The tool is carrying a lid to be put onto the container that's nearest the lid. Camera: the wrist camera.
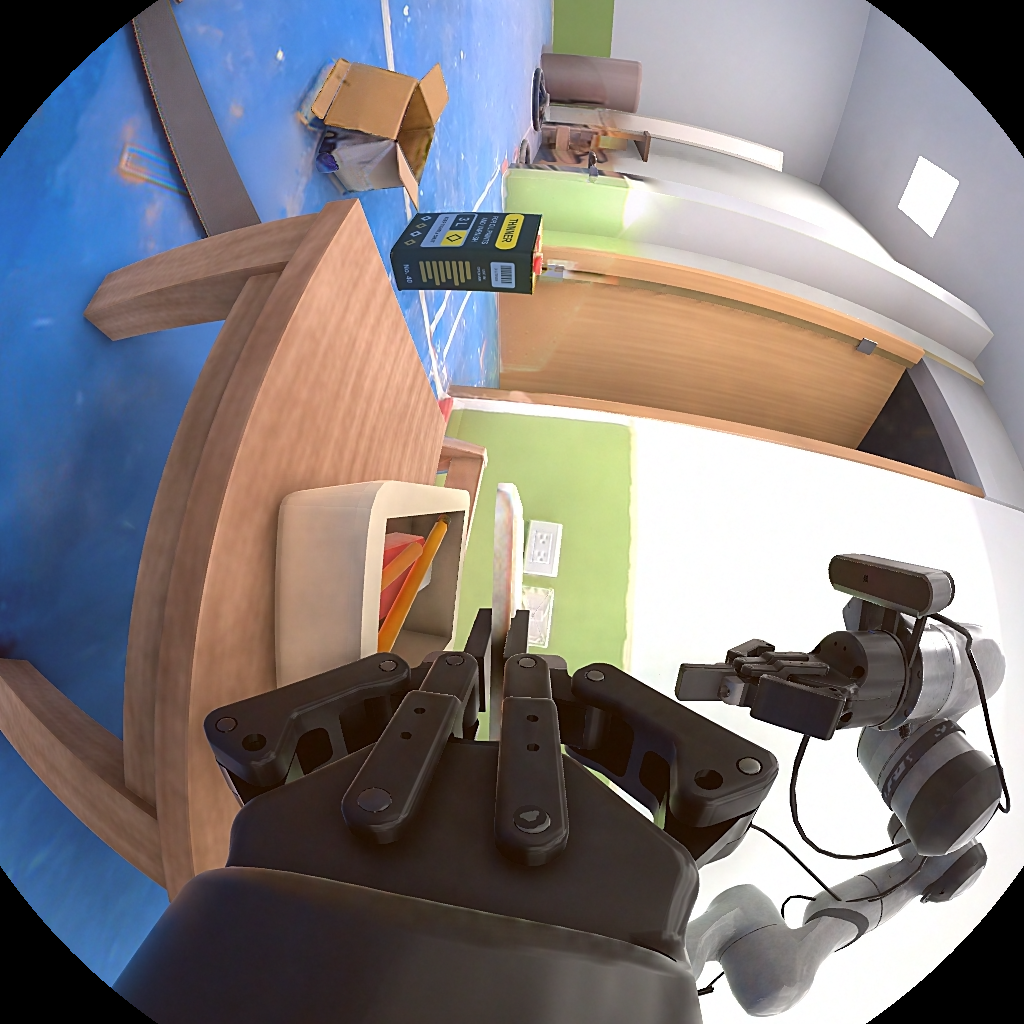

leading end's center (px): (505, 609)
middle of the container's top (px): (429, 599)
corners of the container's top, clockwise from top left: (373, 476), (471, 490), (454, 648), (361, 793)
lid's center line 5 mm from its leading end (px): (514, 609)
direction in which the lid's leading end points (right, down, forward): [-1.00, -0.03, 0.04]
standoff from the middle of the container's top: 36.9 mm
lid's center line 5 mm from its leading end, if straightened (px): (514, 610)
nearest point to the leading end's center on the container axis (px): (502, 610)
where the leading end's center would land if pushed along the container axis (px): (438, 599)
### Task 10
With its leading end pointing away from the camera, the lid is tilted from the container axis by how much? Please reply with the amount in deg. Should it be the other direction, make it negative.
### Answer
-1
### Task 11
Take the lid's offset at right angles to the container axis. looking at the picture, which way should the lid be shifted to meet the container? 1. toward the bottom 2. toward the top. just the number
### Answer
1
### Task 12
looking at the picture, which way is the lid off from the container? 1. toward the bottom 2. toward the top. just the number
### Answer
2
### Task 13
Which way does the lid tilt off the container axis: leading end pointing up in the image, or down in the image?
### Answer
down
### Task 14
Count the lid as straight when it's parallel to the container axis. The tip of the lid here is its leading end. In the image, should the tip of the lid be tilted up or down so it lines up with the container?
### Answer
up
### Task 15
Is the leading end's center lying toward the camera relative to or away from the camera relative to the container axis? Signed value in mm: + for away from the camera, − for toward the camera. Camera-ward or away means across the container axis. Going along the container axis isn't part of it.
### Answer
+19.5
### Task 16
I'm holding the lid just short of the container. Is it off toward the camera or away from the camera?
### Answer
It's off away from the camera.
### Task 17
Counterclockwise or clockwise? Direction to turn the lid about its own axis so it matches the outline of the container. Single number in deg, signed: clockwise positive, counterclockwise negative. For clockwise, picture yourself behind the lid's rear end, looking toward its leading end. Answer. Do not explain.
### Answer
-4
